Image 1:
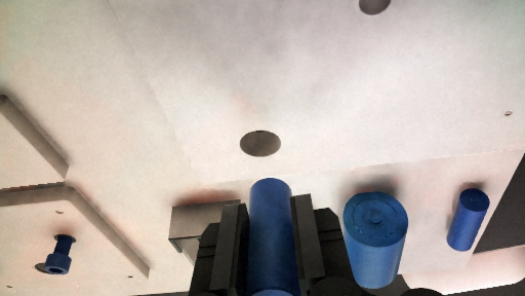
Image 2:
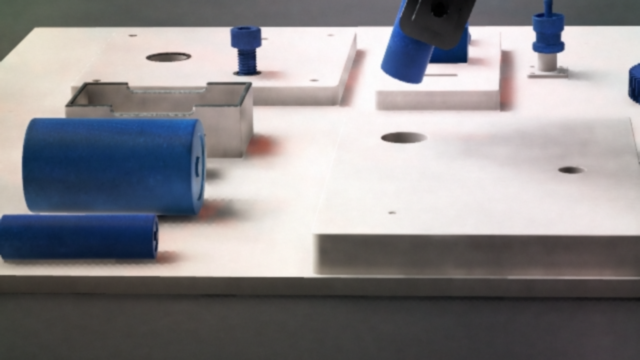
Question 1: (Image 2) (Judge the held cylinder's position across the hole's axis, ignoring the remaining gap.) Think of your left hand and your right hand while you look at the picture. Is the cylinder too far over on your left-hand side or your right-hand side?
It's too far over on the left-hand side.
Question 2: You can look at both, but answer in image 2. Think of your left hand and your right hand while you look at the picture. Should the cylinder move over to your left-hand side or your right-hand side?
It should move over to the right-hand side.
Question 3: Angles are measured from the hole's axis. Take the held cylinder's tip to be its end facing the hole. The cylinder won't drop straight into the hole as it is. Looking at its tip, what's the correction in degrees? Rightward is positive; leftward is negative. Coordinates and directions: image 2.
+19°
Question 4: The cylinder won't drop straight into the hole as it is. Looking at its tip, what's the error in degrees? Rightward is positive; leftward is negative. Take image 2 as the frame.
-19°
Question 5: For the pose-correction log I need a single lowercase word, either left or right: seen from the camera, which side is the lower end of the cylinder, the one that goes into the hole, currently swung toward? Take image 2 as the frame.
left
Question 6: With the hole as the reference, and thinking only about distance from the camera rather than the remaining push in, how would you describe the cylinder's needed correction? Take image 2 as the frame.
Further from the camera
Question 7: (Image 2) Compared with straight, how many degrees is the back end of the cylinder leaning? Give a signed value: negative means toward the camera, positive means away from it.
-3°
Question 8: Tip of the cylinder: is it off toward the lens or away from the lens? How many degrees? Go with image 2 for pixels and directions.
Away from the lens, 3°
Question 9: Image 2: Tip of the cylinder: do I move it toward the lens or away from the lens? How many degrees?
Toward the lens, 3°
